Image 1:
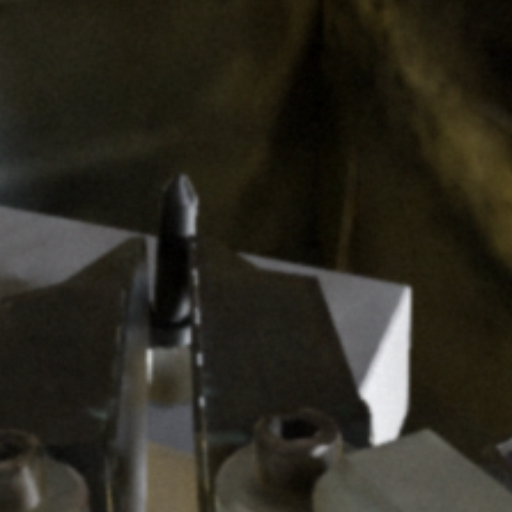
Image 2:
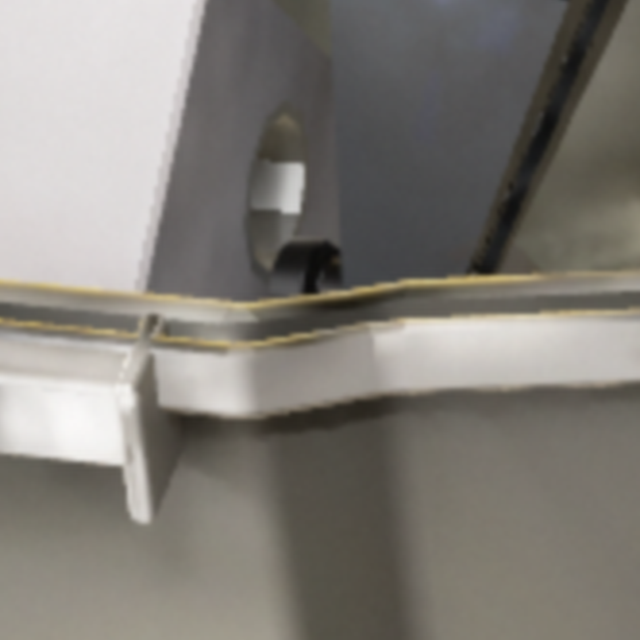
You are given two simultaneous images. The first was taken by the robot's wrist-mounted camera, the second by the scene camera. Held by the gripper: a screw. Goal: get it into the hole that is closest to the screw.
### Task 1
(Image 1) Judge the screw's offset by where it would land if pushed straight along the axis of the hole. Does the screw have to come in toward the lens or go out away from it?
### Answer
in
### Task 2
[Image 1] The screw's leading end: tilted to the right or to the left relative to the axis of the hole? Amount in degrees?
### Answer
left, 6°
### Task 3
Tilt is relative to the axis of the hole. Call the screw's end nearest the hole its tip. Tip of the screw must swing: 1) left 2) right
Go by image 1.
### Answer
2
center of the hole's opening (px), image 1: [171, 373]
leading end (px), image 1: [168, 332]
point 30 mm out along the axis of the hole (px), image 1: [161, 143]
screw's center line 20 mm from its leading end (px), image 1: [178, 189]
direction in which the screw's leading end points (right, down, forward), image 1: [-0.07, 0.96, 0.28]
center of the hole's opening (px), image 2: [277, 192]
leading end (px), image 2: [288, 284]
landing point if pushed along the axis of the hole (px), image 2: [273, 282]
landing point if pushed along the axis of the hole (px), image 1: [169, 340]
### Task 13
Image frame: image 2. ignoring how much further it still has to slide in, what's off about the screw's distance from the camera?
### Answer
it's too far
